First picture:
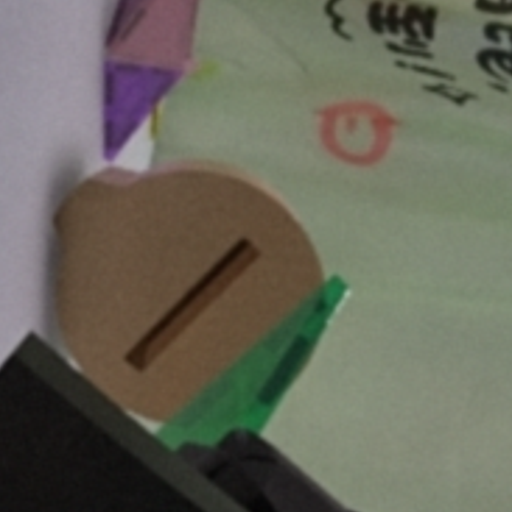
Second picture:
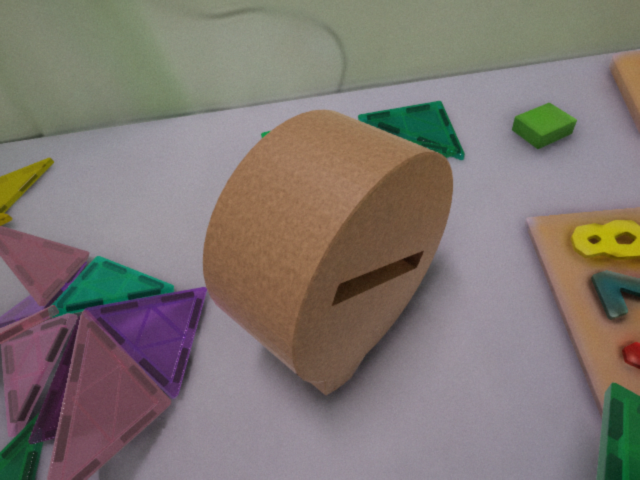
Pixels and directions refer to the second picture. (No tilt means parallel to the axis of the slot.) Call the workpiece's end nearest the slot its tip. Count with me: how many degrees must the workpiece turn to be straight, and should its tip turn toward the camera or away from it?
3 degrees, away from the camera.
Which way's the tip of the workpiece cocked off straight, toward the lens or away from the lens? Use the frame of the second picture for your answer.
Toward
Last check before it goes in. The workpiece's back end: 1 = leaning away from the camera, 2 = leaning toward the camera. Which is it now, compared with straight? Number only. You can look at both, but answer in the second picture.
1
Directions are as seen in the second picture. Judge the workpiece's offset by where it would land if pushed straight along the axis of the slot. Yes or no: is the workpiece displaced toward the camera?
Yes
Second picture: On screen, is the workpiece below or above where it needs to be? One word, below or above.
below
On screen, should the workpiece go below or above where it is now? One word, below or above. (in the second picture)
above
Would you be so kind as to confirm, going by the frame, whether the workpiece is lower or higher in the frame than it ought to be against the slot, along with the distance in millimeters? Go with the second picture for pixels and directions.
Lower, 8.0 mm
